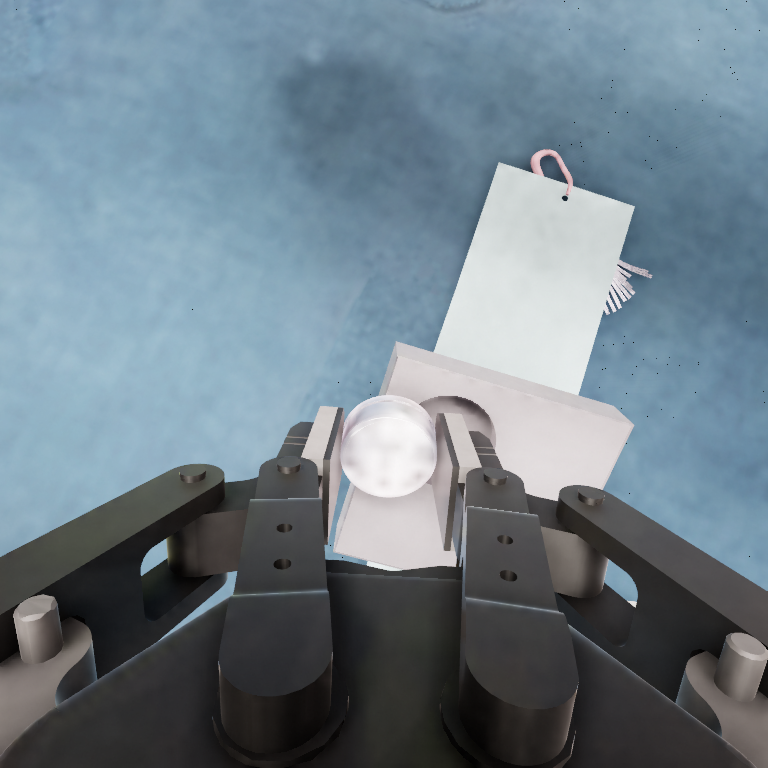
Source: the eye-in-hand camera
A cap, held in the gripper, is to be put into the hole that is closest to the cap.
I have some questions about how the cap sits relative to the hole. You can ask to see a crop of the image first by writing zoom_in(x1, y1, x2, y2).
zoom_in(240, 220, 630, 610)
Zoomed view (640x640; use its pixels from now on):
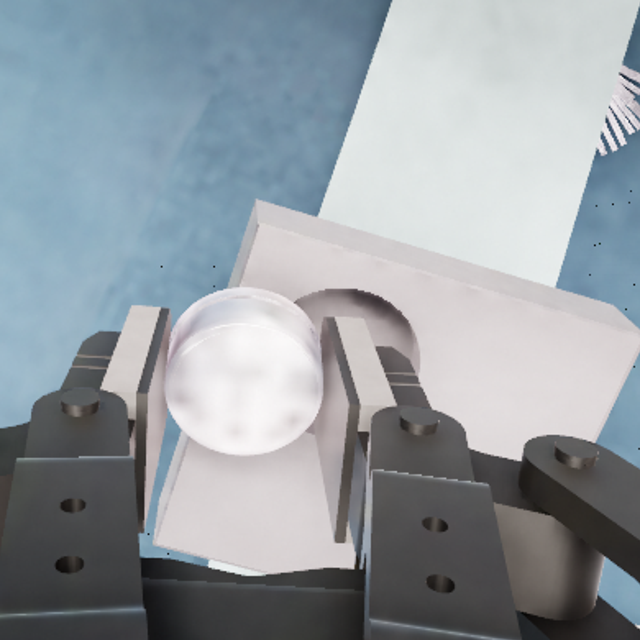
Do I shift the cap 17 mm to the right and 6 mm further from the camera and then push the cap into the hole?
Not yet. Swing the cap's back end 5° nearer to the camera, pivoting on its leading end. Then make that move, and push it straight in.
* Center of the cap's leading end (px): (244,356)
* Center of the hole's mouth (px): (338,364)
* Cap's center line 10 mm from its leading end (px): (243,386)
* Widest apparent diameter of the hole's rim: 164 px
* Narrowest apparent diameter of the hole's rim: 148 px
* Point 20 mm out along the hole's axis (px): (351,416)
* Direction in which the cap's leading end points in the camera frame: [0.02, -0.42, 0.91]
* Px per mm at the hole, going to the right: 5.4
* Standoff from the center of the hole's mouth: 4 mm
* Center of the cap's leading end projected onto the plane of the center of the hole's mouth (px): (244,346)
